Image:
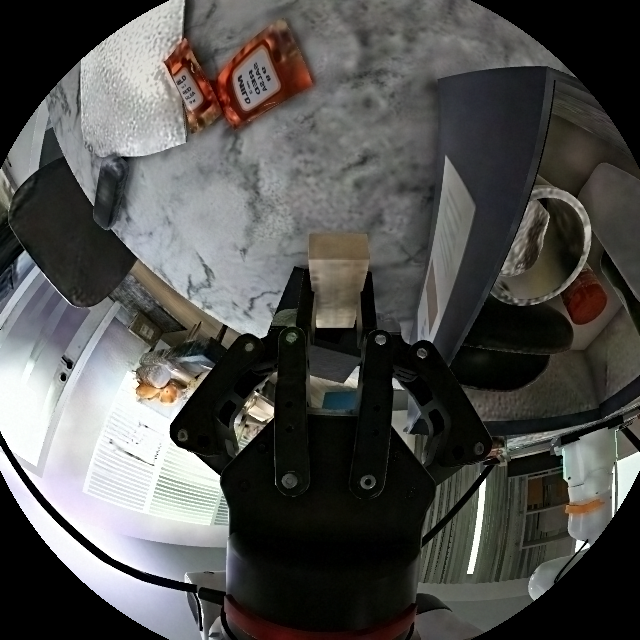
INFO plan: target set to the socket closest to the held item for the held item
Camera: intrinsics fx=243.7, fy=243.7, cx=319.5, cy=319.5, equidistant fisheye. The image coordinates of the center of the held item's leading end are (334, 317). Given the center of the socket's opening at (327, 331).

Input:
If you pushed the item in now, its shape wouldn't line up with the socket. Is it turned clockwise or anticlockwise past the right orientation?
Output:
It's turned anticlockwise past it.
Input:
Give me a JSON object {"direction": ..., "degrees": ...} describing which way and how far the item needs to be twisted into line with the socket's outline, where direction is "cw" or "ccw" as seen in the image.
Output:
{"direction": "cw", "degrees": 11.5}
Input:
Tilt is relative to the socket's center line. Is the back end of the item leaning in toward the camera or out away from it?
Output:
toward
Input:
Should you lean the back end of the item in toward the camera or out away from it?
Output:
away
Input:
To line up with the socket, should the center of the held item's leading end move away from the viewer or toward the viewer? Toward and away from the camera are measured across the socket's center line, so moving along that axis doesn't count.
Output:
away
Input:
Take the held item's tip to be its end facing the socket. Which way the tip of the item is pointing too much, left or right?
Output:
It points too much to the right.
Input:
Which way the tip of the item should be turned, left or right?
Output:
It should be turned to the left.
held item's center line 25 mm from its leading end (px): (335, 301)
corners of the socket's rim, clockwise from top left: (312, 318), (345, 327), (342, 345), (307, 336)
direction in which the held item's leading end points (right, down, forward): [0.03, 0.39, 0.92]
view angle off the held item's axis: 23.7 deg
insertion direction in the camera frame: [-0.18, 0.57, 0.80]
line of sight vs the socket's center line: 34.7 deg
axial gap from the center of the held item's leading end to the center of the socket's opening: 27.7 mm
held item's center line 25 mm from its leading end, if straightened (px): (344, 294)
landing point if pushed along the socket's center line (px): (326, 338)
